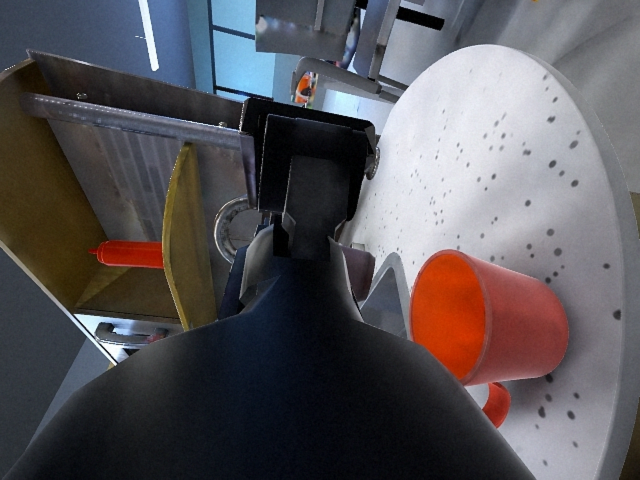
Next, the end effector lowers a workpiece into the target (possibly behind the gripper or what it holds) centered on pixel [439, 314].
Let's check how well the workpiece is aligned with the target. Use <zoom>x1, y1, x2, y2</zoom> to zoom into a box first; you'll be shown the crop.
<zoom>300, 170, 540, 410</zoom>
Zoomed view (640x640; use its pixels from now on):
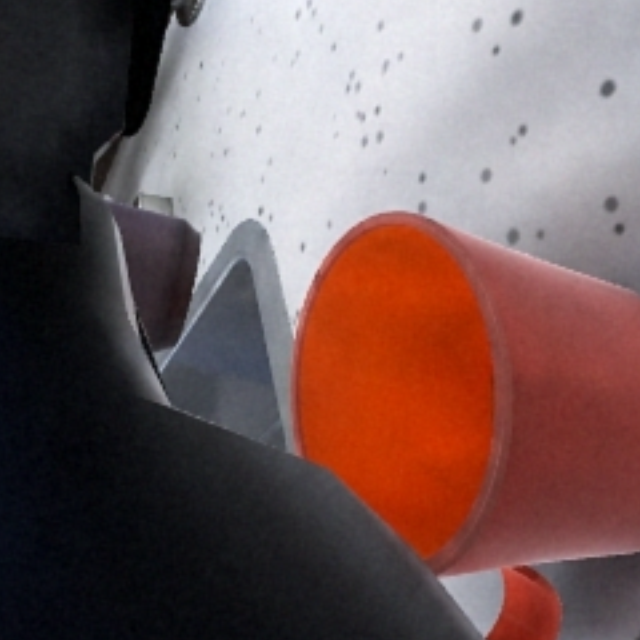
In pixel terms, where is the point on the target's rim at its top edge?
(383, 223)
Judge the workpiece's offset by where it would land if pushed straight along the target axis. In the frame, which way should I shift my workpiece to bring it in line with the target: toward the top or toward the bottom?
bottom
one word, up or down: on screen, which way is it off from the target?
up
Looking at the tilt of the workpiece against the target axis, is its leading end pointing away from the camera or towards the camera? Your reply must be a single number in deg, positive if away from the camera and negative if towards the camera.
-14
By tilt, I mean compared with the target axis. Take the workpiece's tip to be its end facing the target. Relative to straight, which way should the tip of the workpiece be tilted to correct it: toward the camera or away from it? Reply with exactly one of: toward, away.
away
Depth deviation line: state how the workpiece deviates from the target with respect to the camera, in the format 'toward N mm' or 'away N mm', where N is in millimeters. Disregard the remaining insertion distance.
away 30.1 mm
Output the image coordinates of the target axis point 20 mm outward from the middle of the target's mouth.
(260, 370)
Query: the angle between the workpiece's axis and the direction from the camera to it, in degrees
85°
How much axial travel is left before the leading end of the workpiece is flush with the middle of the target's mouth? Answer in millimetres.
22.8 mm
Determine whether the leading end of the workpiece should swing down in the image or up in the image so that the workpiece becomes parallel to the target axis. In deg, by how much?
Up, 7°
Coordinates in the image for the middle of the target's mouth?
(373, 384)
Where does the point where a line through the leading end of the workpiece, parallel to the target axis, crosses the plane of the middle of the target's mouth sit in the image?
(292, 304)
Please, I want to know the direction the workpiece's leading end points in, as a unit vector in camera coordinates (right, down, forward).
[0.97, 0.23, -0.11]
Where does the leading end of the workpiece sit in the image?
(187, 290)
